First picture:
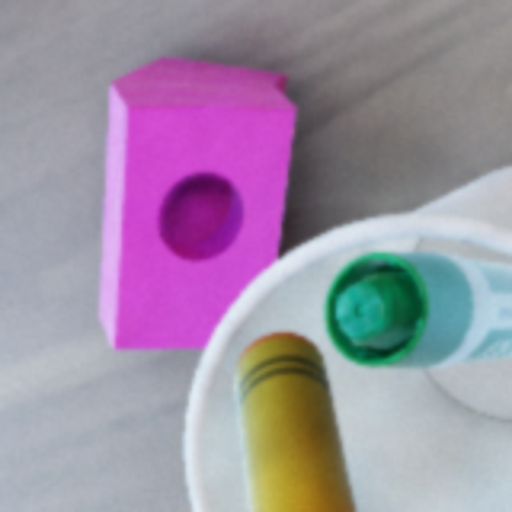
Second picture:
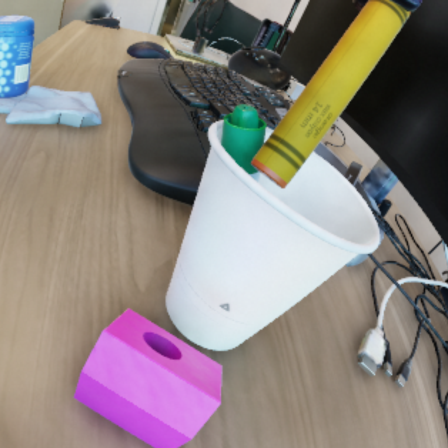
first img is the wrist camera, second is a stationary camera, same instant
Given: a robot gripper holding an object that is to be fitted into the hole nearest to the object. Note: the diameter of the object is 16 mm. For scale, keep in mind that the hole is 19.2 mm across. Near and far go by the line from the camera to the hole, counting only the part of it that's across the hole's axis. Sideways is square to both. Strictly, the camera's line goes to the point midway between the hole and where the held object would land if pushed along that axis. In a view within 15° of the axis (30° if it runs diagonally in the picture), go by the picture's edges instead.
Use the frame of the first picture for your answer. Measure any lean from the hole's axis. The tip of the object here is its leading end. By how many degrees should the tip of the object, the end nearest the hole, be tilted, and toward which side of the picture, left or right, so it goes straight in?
9.2° to the left
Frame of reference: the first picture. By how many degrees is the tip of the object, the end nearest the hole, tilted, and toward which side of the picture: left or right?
9.2° to the right
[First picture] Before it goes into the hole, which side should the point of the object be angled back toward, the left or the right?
It should be angled back toward the left.
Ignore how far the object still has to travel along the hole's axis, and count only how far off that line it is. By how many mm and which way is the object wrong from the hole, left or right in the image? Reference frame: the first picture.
3.1 mm left
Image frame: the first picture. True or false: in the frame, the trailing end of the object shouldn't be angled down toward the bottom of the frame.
True
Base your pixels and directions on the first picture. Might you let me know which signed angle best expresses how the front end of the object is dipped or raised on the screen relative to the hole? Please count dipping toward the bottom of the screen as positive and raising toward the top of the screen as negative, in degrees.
-6.1°
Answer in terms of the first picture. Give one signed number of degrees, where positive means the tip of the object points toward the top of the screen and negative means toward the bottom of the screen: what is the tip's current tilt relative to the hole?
6.1
